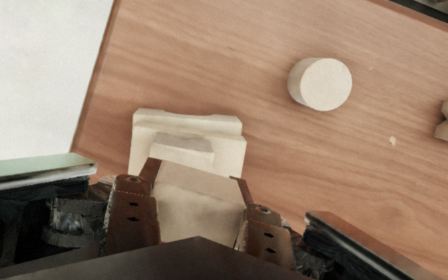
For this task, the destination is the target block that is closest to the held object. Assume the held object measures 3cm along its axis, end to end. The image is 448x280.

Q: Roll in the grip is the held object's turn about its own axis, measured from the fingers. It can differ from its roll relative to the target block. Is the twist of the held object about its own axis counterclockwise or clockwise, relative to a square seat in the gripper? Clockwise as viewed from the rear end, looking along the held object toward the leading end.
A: clockwise
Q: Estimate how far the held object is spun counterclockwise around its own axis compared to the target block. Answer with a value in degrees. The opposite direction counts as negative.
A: -6
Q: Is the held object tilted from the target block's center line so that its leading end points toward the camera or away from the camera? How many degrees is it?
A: away, 1°
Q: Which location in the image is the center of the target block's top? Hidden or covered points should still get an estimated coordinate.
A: (178, 178)
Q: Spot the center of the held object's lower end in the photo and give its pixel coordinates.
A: (189, 204)
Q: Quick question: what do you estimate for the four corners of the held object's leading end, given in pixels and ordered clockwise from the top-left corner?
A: (162, 158), (237, 179), (215, 248), (143, 228)
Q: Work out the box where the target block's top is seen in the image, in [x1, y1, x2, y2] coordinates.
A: [141, 142, 215, 212]
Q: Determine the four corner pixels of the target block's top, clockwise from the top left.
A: (151, 142), (215, 152), (203, 212), (141, 203)
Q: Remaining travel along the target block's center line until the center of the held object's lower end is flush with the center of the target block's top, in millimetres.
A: 34.9 mm
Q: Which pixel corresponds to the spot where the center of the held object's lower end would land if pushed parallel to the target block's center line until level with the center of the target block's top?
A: (189, 178)
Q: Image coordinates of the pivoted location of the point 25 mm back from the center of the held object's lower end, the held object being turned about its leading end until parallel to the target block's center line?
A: (190, 231)
